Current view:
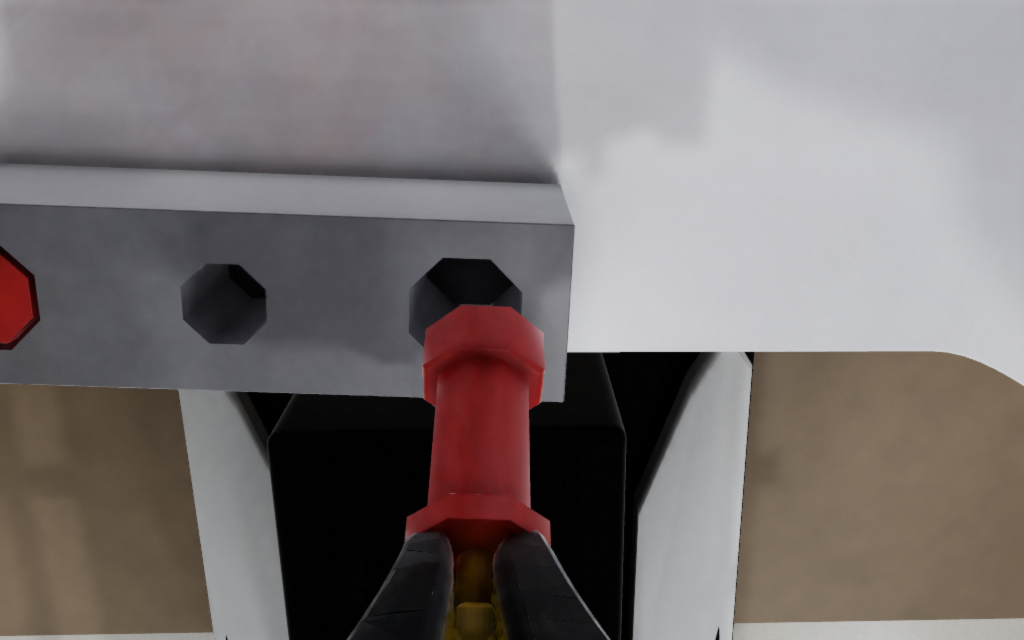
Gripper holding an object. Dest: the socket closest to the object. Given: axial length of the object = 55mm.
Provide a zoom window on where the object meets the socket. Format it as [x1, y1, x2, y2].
[170, 80, 730, 640]
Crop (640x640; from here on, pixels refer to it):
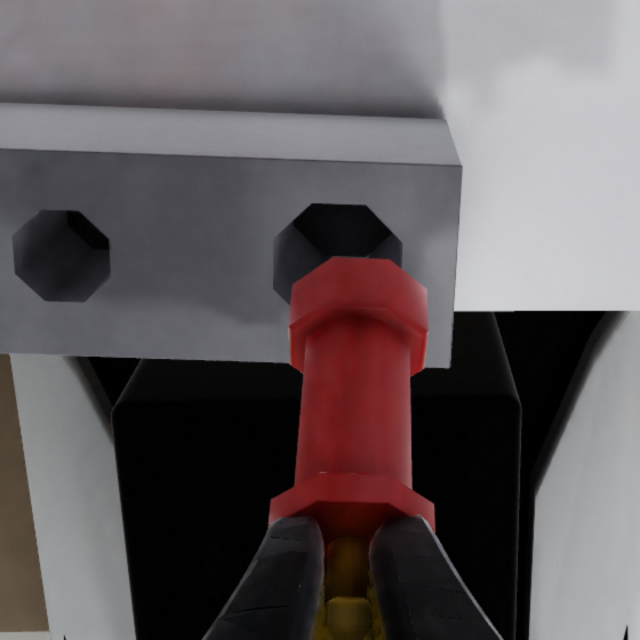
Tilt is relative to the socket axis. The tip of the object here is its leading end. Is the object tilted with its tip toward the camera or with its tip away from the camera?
It's tilted 26° with its tip toward the camera.
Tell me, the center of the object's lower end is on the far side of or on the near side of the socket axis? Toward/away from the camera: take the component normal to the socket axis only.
Near side
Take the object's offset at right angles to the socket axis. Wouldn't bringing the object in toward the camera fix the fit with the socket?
No
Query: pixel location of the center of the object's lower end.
(359, 301)
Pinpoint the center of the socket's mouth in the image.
(337, 266)
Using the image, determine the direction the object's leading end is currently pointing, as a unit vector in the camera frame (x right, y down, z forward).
[0.00, -0.70, 0.72]
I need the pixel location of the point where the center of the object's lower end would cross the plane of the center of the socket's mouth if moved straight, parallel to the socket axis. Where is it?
(362, 252)
